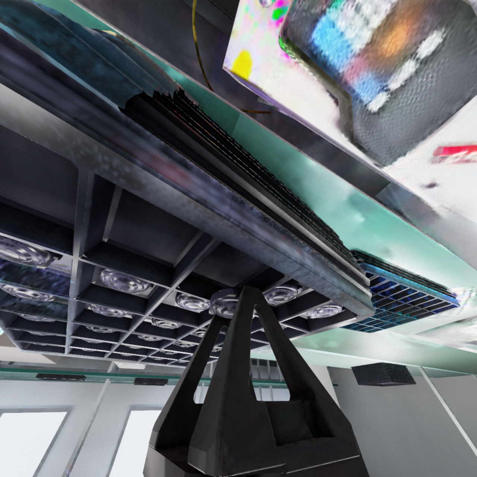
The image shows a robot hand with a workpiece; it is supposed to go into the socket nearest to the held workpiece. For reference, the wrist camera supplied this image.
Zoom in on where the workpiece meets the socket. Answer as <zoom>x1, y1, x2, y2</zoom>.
<zoom>120, 180, 330, 390</zoom>
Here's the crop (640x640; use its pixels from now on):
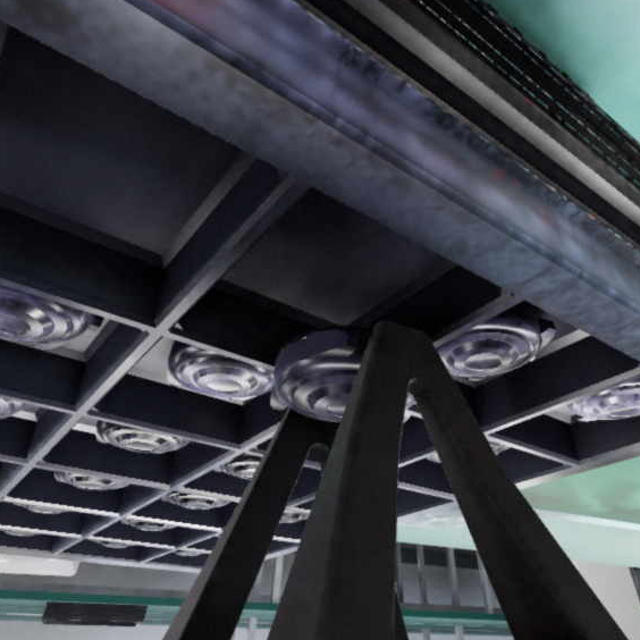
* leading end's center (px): [350, 360]
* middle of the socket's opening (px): [333, 314]
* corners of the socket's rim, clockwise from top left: [310, 186], [515, 295], [347, 389], [167, 331]
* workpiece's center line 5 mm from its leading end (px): [349, 378]
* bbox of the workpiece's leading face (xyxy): [277, 321, 422, 391]
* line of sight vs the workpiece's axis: 64°
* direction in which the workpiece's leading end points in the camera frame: [-0.01, -0.67, 0.74]
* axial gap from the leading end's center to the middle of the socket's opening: 4 mm
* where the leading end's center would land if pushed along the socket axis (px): [350, 346]
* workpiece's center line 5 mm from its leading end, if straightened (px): [349, 378]
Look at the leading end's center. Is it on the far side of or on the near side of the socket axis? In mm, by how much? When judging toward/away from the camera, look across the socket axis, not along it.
far side, 17 mm
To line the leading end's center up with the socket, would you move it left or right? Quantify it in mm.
left, 5 mm
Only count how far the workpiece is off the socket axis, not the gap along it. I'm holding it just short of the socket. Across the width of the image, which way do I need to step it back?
To the left.
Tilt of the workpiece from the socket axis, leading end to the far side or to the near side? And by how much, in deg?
far side, 1°
